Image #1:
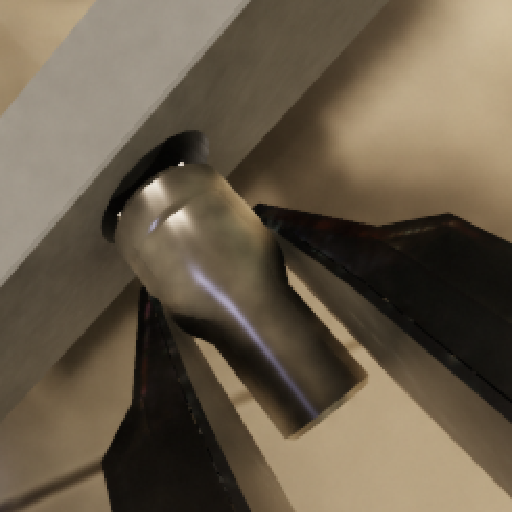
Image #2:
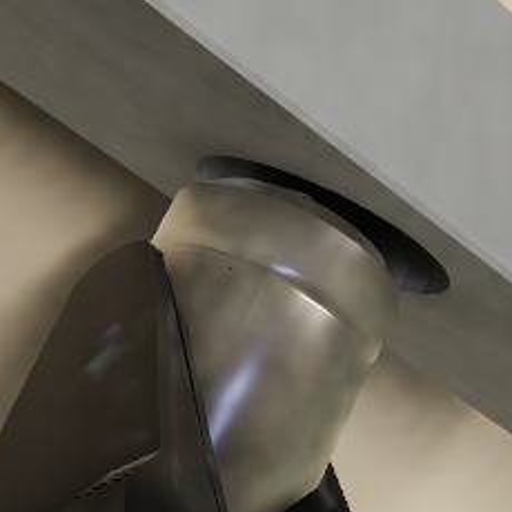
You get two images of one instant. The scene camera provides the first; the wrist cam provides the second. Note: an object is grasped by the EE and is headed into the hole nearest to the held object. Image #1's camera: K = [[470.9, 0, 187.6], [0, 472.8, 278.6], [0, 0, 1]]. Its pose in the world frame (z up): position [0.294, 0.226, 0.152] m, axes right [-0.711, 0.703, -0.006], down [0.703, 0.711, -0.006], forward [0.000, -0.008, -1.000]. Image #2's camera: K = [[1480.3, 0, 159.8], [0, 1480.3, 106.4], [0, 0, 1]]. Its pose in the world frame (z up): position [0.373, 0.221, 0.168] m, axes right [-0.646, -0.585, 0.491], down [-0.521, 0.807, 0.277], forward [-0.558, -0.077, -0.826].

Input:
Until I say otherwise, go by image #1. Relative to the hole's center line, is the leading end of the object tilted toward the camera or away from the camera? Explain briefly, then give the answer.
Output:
If it were straight, the object would be seen about 67° from end-on
It's seen about 61° from end-on
Its back end leans 67 - 61 = 6° toward the camera, so its leading end points away from the camera
So: away

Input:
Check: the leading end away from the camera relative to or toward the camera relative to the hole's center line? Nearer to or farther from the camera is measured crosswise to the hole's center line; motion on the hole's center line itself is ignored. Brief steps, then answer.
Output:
Image #1: leading end at (161, 204), hole at (157, 191)
Image #2: leading end at (294, 235), hole at (319, 226)
Let g be the gap along the axis, d the offset away from image #1's camera, and s the offset downward in image #1
s ≈ 1.2 mm
In image #1 it looks 2.0 mm out along the axis: 0.91 g + 0.41 d = 2.0
In image #2 it looks -1.6 mm across the axis (right is positive): -0.62 d - 0.78 s = -1.6
Solving: g = 1.7 mm, d = 1.1 mm
So: away

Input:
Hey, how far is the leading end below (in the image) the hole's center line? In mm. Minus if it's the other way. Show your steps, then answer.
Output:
Leading end at (161, 204), hole at (157, 191)
Gap along the axis ≈ 1.7 mm
Pushed straight in, it lands at (155, 198)
Its miss has a component of 6.9 px down in the image
Scale that way ≈ 5.93 px/mm
Offset = 6.9 / 5.93 = 1.2 mm
So: 1.2

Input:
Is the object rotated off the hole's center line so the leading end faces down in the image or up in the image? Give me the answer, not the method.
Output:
up
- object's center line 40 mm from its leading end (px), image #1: (320, 399)
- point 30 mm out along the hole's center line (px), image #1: (288, 318)
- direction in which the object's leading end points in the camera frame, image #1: [-0.58, -0.74, 0.34]
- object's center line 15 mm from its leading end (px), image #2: (217, 387)
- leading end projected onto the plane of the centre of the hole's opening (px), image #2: (302, 218)

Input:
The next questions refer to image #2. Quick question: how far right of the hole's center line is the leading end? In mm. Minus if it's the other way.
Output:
-1.6

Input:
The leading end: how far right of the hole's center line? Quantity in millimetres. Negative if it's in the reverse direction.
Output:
-1.6
